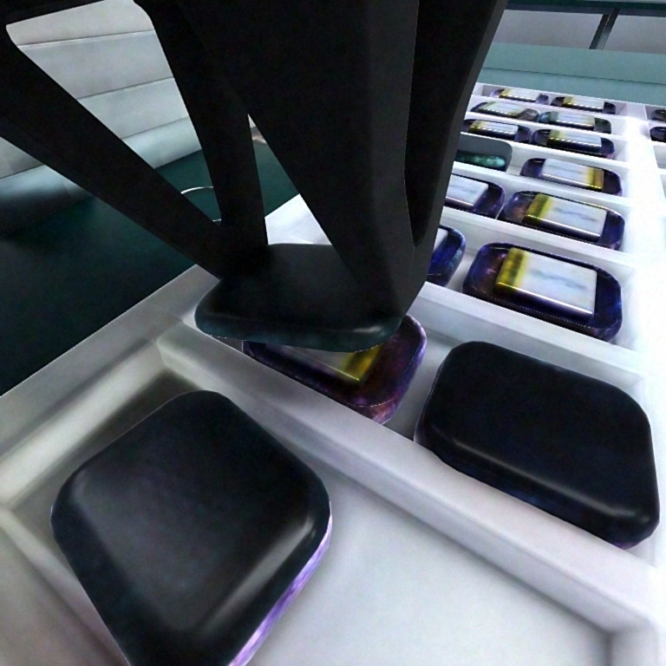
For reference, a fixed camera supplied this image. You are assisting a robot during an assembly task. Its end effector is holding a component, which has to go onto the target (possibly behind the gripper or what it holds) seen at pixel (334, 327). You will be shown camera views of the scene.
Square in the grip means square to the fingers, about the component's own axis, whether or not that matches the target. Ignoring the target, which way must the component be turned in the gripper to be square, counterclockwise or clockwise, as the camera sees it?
It must be turned clockwise in the gripper.

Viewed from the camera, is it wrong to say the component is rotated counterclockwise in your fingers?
No

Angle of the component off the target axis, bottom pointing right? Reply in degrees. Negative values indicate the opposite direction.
8

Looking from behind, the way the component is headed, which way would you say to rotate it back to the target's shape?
Clockwise.

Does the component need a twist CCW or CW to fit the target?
It needs a 12° twist CW.

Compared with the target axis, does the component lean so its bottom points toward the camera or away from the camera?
toward

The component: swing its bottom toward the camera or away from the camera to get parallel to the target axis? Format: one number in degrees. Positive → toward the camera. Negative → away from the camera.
-7

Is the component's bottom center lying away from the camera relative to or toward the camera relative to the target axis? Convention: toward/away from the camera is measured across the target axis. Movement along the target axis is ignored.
toward

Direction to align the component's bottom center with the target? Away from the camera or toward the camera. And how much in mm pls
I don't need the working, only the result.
away, 6 mm
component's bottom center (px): x=308, y=290
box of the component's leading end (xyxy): [176, 249, 420, 360]
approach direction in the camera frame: [-0.02, 0.70, 0.71]
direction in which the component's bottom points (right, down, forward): [0.12, 0.77, 0.62]
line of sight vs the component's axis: 59°
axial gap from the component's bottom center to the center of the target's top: 18 mm
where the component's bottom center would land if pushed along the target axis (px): x=310, y=342
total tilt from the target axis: 10°
